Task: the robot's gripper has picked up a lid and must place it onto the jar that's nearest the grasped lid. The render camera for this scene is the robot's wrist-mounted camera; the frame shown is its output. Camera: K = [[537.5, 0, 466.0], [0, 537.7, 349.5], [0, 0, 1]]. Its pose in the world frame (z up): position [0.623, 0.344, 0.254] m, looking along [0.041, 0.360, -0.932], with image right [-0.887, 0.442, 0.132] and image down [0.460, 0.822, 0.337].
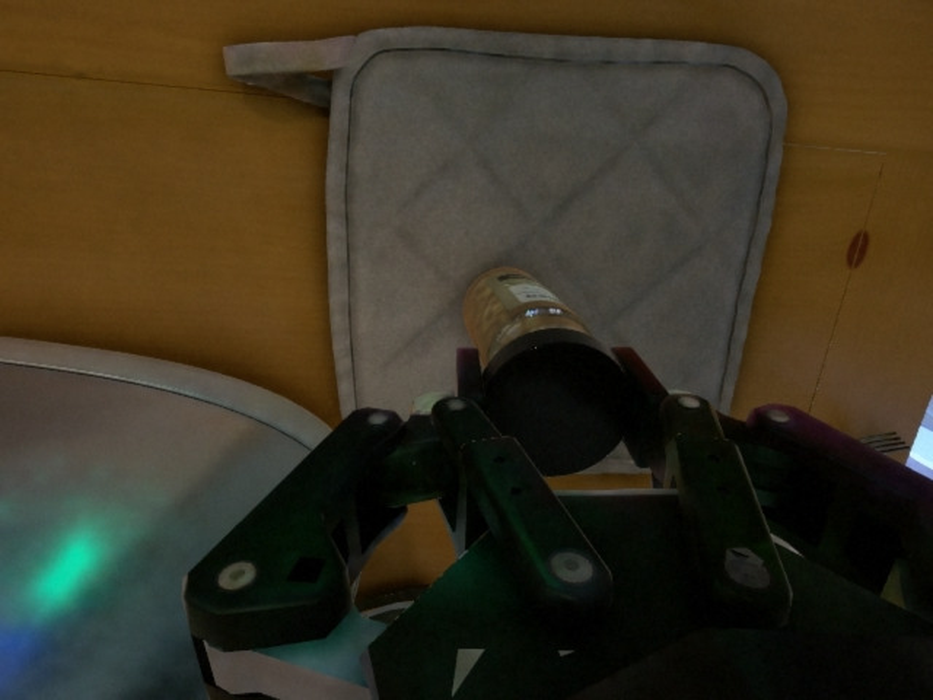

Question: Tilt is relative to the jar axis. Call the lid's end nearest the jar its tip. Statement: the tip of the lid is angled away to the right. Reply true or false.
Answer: true
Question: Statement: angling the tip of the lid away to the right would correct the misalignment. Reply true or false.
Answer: false
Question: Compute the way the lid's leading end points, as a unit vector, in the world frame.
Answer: [-0.12, 0.00, -0.99]
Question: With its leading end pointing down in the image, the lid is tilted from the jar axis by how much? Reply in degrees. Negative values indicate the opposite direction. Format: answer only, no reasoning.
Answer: -3
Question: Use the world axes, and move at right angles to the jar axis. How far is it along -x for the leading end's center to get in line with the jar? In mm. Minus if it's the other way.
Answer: 4.6
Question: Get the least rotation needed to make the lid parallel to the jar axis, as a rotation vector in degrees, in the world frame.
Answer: [0, -7, 0]
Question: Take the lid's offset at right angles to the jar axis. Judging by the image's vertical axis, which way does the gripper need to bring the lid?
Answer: Down
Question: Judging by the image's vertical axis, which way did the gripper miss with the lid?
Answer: Up
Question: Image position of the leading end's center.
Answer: [550, 396]
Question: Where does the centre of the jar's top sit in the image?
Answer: [552, 375]
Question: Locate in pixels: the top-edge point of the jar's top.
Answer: [555, 323]
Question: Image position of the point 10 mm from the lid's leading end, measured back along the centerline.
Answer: [556, 412]
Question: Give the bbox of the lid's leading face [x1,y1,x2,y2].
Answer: [477, 327, 623, 457]
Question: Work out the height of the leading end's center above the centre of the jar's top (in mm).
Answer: 17.3 mm
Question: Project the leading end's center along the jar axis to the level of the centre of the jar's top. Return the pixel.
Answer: [535, 373]
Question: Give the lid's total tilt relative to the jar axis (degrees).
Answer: 7°
